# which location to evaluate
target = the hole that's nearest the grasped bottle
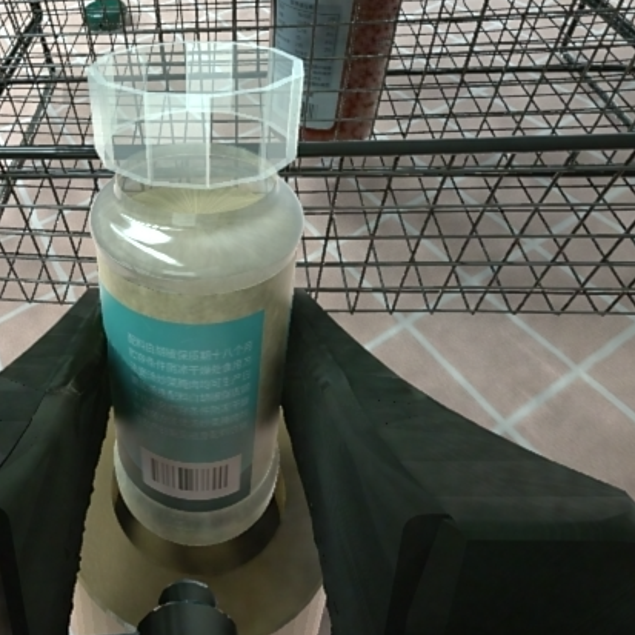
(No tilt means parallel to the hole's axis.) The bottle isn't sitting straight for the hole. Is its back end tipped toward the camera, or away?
Toward
